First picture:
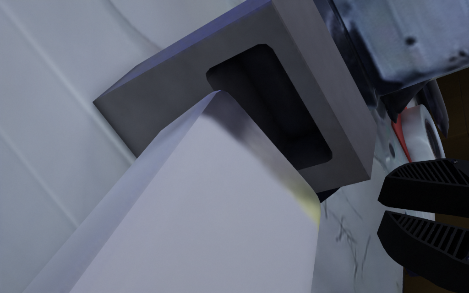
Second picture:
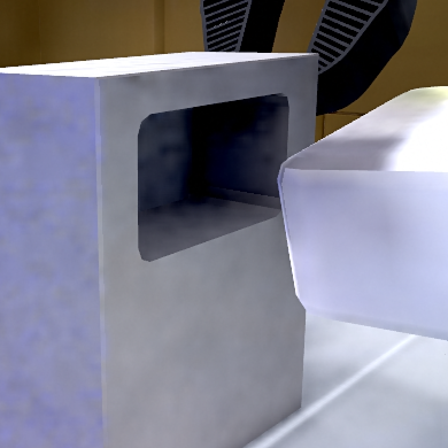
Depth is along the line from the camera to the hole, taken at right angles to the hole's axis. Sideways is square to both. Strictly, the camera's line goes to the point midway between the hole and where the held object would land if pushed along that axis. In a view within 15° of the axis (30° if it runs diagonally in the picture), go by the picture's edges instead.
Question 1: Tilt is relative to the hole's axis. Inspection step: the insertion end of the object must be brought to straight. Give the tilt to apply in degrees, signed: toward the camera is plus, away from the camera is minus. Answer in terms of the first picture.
7°
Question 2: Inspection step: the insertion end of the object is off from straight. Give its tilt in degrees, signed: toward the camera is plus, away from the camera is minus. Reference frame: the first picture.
-7°
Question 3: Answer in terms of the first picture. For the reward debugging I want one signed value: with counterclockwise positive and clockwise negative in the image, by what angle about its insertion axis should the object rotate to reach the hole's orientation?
-10°
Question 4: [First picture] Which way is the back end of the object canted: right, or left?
It's canted right.
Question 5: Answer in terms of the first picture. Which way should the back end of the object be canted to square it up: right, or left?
It should be canted left.
